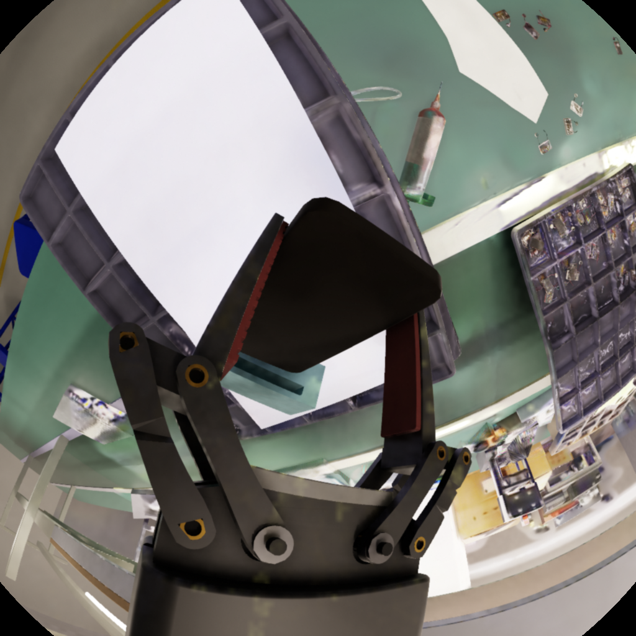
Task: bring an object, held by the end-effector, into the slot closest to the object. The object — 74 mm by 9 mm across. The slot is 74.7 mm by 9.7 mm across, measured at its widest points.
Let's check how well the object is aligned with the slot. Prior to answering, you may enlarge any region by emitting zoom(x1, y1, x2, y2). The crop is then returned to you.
zoom(160, 100, 510, 450)
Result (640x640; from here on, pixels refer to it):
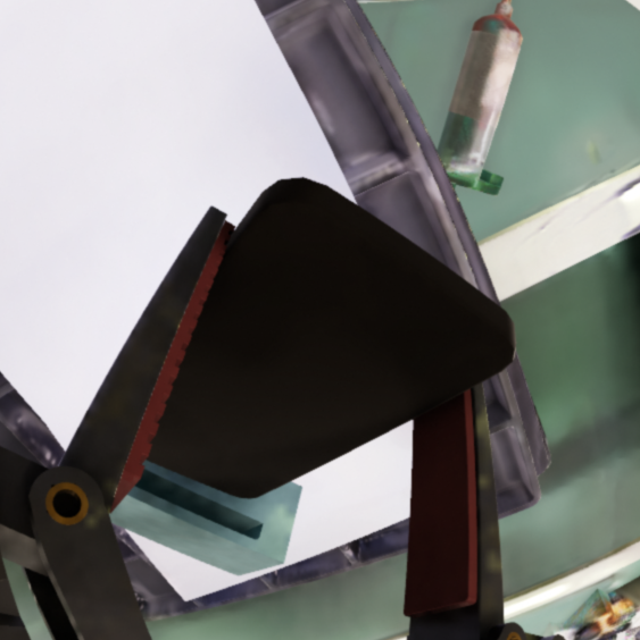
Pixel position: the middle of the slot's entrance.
x=192, y=502
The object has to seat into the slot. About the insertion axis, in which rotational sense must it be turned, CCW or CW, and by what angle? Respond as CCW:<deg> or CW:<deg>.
CW:3
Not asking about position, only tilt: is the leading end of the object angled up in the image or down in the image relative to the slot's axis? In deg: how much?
1° up
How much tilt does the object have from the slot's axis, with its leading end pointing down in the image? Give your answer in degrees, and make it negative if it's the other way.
-1
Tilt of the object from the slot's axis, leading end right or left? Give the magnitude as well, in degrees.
0°
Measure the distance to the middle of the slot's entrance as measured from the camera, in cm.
24.6 cm
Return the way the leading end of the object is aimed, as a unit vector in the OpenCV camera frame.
[-0.50, 0.38, 0.78]
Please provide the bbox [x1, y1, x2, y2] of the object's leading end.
[110, 428, 244, 499]
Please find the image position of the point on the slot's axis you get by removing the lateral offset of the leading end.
x=201, y=496
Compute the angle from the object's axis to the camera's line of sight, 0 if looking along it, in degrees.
25
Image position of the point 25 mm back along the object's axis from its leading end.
x=199, y=449
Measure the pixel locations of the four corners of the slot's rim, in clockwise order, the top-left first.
x=124, y=458, x=263, y=523, x=258, y=541, x=116, y=477
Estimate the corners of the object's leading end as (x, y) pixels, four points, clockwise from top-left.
x=117, y=428, x=244, y=482, x=239, y=499, x=110, y=446
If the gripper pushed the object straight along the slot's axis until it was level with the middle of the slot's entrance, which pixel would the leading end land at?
x=171, y=472
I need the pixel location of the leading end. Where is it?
x=179, y=465
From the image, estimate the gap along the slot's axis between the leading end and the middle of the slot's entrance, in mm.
11
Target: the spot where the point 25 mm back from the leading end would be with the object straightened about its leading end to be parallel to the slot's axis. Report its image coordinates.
x=199, y=447
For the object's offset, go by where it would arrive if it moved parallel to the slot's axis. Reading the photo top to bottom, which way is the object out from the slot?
Toward the top
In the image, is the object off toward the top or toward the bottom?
Top
